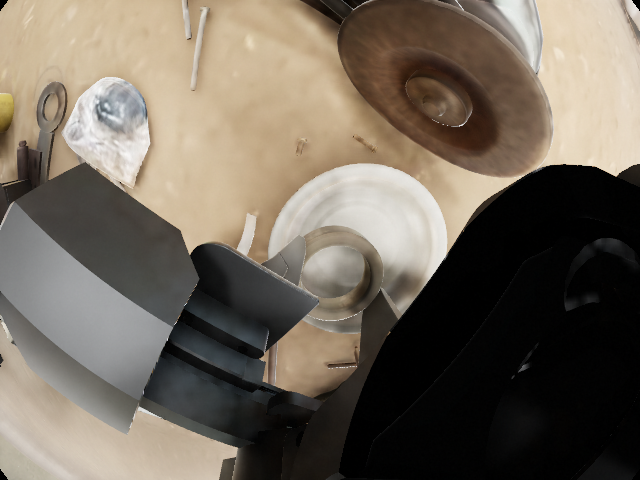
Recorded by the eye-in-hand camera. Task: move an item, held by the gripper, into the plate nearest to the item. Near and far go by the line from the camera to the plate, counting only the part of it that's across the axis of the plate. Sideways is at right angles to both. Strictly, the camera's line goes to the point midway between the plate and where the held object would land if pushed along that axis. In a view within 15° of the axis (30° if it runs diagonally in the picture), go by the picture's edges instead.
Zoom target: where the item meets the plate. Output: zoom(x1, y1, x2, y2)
zoom(150, 110, 510, 470)
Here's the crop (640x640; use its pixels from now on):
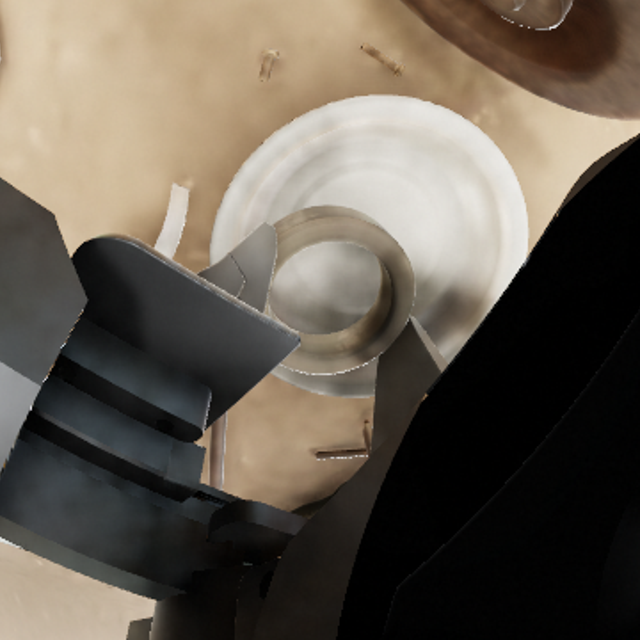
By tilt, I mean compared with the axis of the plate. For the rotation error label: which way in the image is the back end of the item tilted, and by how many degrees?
Right, 3.9°
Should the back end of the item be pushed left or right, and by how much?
Left, 3.9°
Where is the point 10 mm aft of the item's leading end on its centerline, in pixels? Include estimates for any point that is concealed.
(329, 297)
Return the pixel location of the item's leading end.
(323, 283)
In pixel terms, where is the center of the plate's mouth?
(380, 267)
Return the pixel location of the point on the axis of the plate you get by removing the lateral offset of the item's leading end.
(382, 271)
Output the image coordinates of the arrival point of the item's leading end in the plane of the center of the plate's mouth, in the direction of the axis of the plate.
(322, 279)
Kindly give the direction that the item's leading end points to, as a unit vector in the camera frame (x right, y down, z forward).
[-0.14, -0.31, 0.94]
